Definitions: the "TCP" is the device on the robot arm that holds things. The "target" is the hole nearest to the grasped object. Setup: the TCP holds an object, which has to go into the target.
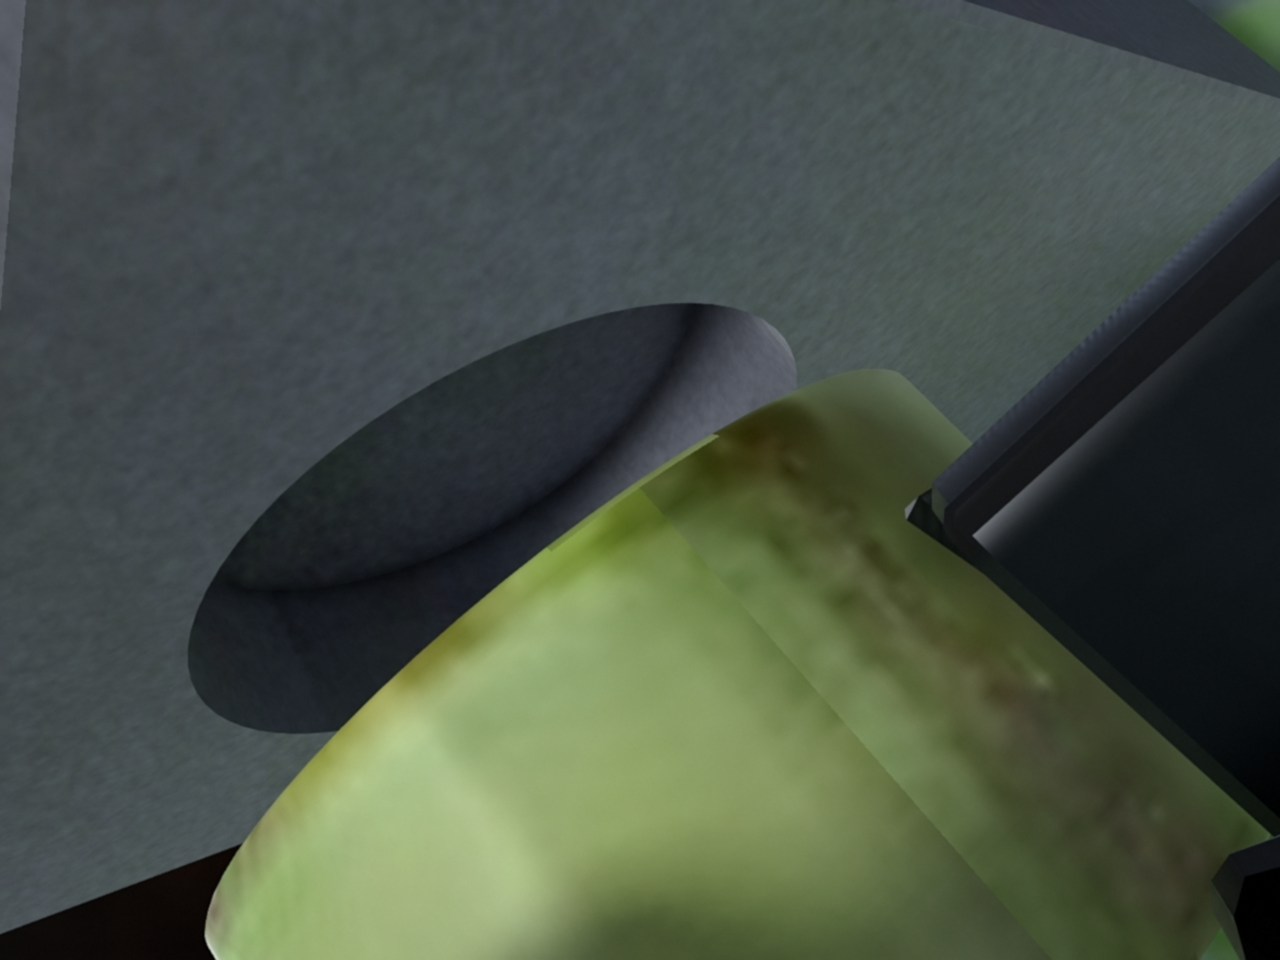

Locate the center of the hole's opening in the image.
(525, 546)
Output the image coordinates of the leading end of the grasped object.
(595, 667)
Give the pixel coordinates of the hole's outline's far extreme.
(579, 637)
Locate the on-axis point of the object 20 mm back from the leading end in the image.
(724, 828)
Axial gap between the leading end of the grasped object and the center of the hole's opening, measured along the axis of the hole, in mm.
26.1 mm
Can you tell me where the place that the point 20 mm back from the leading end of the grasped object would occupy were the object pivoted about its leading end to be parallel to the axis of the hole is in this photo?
(701, 844)
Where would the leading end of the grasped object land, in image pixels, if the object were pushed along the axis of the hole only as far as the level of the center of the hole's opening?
(480, 473)
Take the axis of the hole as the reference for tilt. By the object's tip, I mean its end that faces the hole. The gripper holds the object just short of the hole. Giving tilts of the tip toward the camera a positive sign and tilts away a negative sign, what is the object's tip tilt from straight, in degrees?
+6°
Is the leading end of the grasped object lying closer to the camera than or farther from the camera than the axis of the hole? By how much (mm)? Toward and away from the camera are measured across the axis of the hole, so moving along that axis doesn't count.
23.2 mm closer
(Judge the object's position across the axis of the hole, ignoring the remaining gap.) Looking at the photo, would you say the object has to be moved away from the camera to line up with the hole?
Yes
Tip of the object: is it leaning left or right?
Left.
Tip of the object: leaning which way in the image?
Left
